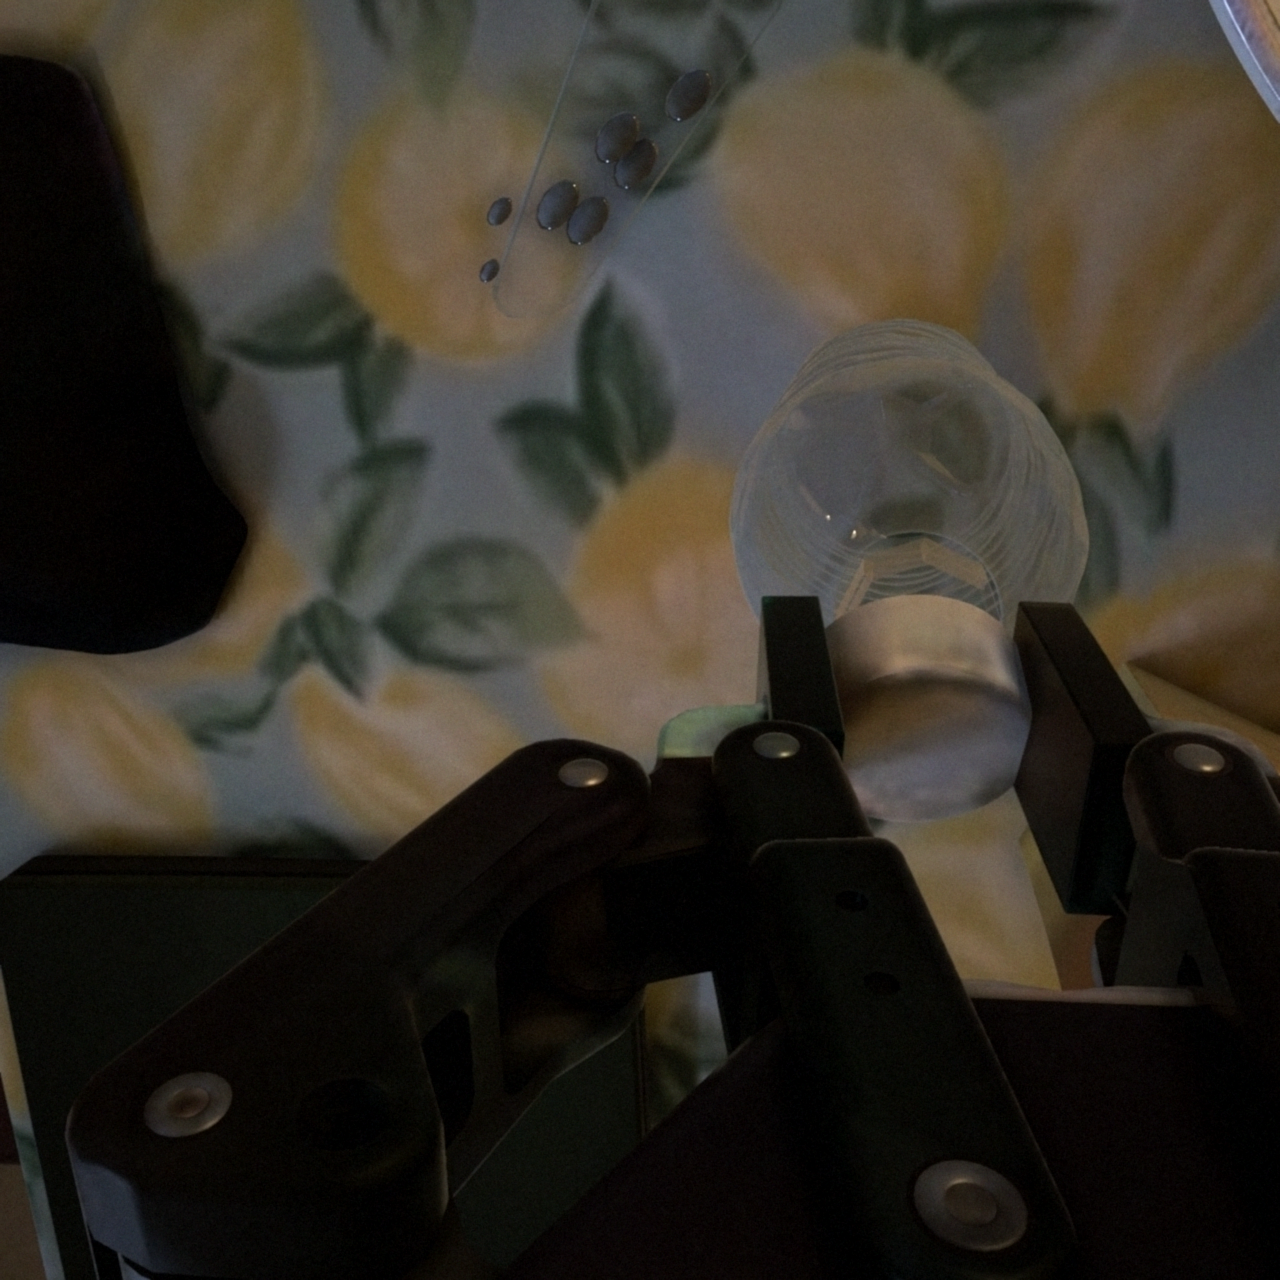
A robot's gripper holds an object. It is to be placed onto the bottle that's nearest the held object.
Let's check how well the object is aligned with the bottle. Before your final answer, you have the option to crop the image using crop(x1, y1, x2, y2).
crop(740, 410, 1100, 770)
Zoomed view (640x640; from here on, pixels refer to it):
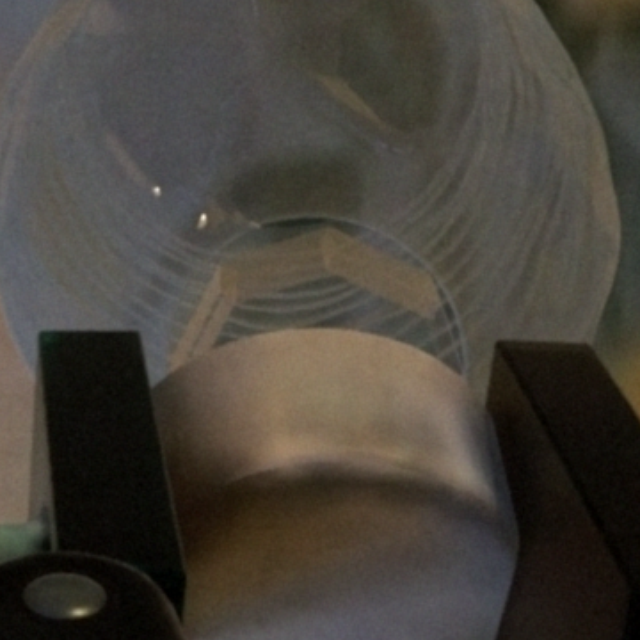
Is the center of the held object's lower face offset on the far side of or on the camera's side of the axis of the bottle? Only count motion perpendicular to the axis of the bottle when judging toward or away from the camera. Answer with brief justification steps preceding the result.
Leading end at (299, 466), bottle at (320, 401)
Gap along the axis ≈ 10.7 mm
Pushed straight on, it lands at (295, 424)
Its miss has a component of 20.8 px away from the camera
Scale that way ≈ 12.47 px/mm
Offset = 20.8 / 12.47 = 1.7 mm
Answer: far side
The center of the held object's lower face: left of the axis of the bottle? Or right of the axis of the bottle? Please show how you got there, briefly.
Leading end at (299, 466), bottle at (320, 401)
Gap along the axis ≈ 10.7 mm
Pushed straight on, it lands at (295, 424)
Its miss has a component of 27.7 px left
Scale that way ≈ 13.27 px/mm
Offset = 27.7 / 13.27 = 2.1 mm
Answer: left
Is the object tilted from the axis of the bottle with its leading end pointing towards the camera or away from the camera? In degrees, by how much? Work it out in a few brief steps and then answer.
Leading end at (299, 466)
10 mm back along its center line: (314, 566)
If it were straight, that would be at (304, 510)
The difference has a component of 61.7 px away from the camera
At about 13.67 px/mm, that's 61.7 / 13.67 = 4.5 mm
Its rear end leans asin(4.5 / 10) = 27° that way, so its leading end points towards the camera
Answer: towards, 27°
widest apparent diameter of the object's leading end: 393 px
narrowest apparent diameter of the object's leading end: 276 px
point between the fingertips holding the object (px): (301, 456)
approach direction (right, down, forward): [0.16, -0.28, 0.95]
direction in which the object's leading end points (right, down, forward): [0.05, -0.68, 0.74]
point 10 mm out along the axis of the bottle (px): (325, 438)
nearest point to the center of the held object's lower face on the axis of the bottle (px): (326, 441)
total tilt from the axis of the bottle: 27°
